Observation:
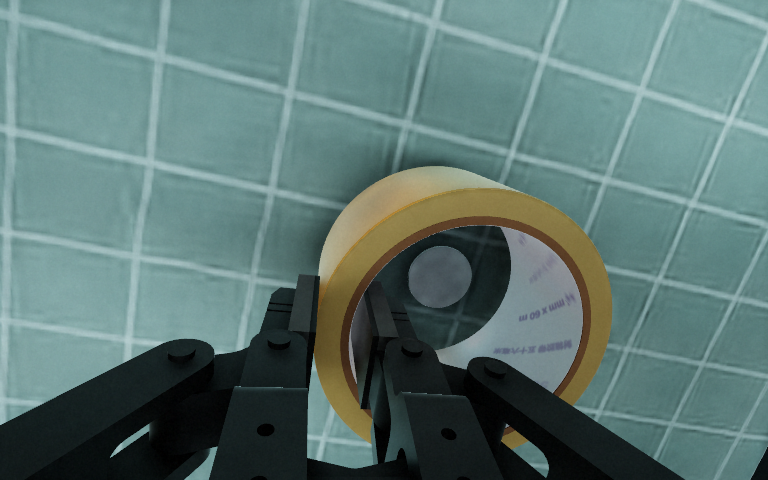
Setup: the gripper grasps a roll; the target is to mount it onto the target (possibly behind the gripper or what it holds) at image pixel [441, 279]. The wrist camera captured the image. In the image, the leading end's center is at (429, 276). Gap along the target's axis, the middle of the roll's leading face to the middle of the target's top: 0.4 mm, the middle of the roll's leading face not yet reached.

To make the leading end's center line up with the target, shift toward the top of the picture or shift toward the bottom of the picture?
Down
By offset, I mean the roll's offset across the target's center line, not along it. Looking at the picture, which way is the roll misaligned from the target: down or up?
Up
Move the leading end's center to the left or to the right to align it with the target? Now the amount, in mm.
5.8 mm right
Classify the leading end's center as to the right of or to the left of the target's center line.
Left
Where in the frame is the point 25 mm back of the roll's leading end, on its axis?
(444, 300)
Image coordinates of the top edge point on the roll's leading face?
(433, 165)
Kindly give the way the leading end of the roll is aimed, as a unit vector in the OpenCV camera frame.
[-0.12, -0.29, 0.95]
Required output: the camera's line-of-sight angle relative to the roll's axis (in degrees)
26
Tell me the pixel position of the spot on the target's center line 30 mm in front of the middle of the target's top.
(463, 310)
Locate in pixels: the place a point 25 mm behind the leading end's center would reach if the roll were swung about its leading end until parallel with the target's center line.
(444, 300)
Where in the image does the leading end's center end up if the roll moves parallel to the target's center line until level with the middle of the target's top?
(428, 275)
